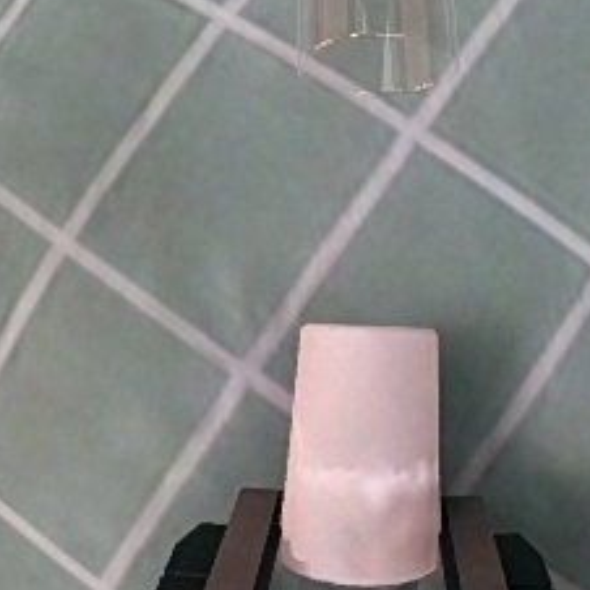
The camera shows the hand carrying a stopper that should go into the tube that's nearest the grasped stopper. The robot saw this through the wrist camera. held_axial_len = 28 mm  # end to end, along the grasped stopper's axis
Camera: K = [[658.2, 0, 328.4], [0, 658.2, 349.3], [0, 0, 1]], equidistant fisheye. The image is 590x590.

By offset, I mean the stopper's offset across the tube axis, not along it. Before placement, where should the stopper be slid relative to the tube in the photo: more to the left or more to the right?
It should be slid more to the right.
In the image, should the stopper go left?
No
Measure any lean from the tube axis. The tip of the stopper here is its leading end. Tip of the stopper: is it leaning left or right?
Right.
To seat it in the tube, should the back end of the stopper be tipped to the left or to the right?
right
